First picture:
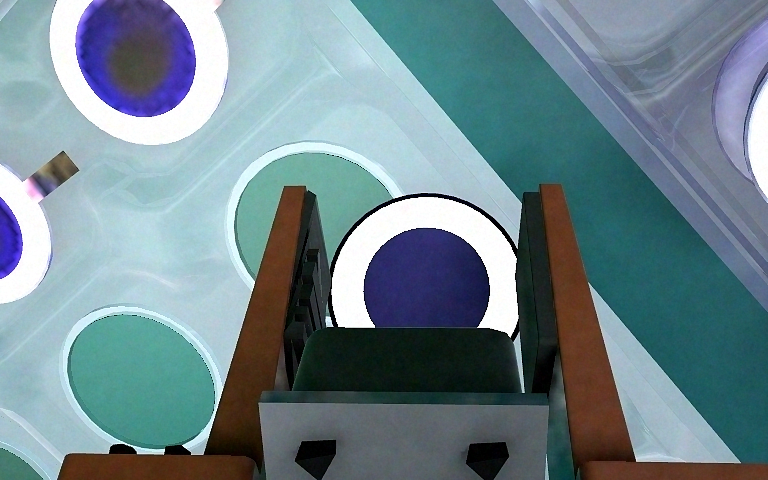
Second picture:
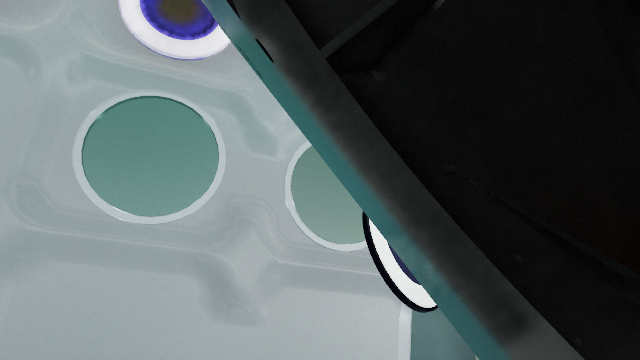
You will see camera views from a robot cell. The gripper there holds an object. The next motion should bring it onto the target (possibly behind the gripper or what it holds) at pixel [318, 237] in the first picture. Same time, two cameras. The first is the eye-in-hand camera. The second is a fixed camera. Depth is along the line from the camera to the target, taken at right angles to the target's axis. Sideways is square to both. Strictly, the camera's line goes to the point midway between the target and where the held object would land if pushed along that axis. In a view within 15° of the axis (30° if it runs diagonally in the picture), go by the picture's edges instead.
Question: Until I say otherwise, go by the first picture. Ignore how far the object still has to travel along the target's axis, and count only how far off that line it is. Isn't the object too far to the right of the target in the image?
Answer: Yes
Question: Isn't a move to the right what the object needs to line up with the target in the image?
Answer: No
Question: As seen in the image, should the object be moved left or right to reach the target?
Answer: Left
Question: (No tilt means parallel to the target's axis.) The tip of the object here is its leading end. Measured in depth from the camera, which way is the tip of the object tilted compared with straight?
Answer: Away from the camera
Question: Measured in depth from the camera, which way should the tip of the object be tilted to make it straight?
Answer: Toward the camera
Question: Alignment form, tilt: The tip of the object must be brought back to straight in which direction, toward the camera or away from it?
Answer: The tip must be brought back 34° toward the camera.
